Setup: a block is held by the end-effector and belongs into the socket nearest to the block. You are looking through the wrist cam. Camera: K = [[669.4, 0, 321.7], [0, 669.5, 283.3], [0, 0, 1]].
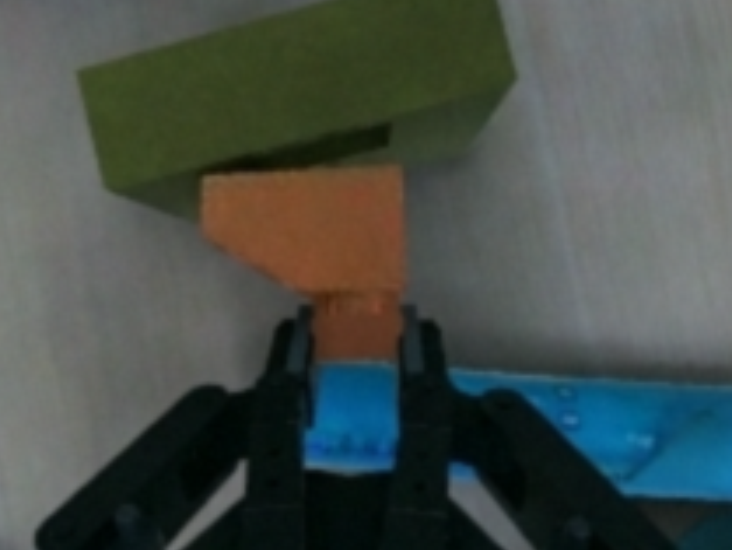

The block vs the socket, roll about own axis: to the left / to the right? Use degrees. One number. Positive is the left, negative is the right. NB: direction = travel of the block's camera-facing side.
0
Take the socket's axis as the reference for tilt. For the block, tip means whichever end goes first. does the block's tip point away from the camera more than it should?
yes
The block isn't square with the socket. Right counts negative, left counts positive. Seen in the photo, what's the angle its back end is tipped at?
12°
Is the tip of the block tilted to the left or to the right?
The tip is tilted to the right.
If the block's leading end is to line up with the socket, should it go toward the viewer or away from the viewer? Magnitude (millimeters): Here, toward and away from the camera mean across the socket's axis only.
Hard to tell from this view: somewhere between 2 mm away and 25 mm away. I'd look again from closer, or from another side.
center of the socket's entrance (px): (297, 159)
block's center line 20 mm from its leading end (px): (307, 244)
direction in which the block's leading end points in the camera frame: [-0.03, -0.99, 0.15]
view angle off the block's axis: 73 degrees
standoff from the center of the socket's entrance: 11 mm
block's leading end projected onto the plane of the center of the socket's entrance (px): (297, 152)
